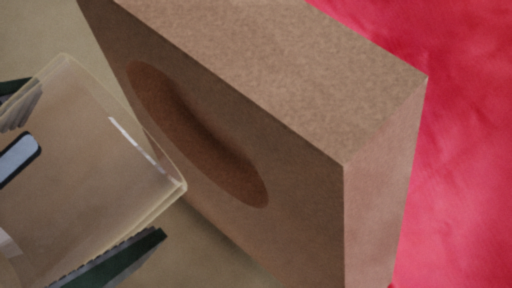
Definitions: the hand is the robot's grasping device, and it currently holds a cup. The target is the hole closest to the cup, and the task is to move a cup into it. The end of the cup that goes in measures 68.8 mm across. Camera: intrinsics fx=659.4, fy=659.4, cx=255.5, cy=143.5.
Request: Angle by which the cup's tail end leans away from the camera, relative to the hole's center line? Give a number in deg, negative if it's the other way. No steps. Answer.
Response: 16

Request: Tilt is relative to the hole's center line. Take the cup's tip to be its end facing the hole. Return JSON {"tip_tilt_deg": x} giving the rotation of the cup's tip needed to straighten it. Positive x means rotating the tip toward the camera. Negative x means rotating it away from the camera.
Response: {"tip_tilt_deg": -16}

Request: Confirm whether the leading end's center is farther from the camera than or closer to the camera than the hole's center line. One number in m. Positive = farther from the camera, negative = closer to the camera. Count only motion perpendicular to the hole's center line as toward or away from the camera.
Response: 0.0062

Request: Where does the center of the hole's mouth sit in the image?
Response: (195, 137)

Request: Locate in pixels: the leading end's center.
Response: (127, 120)

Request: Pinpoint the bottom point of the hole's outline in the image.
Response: (262, 208)

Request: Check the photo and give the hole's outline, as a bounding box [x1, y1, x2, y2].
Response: [126, 59, 268, 208]

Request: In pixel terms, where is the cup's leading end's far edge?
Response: (135, 118)

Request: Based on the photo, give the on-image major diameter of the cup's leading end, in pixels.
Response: 187 px

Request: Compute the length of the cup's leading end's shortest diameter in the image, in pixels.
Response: 17 px

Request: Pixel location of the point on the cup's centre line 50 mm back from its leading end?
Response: (27, 209)

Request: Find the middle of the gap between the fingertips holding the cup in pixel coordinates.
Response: (96, 168)

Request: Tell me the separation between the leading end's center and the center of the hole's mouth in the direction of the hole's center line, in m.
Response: 0.0132 m

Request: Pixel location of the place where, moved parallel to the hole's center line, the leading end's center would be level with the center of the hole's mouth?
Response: (153, 97)

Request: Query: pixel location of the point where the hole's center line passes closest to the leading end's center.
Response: (170, 161)

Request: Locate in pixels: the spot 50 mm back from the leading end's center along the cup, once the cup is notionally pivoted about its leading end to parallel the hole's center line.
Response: (23, 213)
